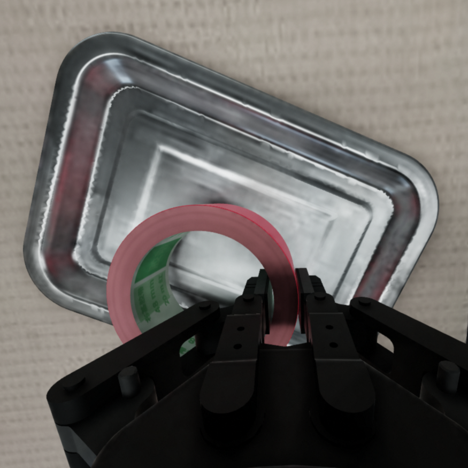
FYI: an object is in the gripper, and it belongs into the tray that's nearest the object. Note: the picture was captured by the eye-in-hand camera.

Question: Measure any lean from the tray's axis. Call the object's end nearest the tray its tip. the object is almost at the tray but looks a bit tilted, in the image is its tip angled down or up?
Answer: its tip is angled down.
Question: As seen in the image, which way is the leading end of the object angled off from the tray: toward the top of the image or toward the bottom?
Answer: bottom
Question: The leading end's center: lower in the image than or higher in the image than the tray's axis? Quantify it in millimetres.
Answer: 27.4 mm lower
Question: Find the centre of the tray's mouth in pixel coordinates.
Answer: [225, 237]
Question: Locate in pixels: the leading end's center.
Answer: [222, 276]
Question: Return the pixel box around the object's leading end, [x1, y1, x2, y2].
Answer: [150, 203, 294, 343]
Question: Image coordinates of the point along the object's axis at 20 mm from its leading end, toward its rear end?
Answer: [214, 286]
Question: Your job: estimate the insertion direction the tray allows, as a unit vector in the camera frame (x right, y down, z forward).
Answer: [0.01, -0.20, 0.98]
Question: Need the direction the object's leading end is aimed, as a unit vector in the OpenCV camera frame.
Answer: [0.02, -0.17, 0.99]
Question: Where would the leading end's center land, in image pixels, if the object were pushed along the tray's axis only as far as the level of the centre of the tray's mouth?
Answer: [222, 275]
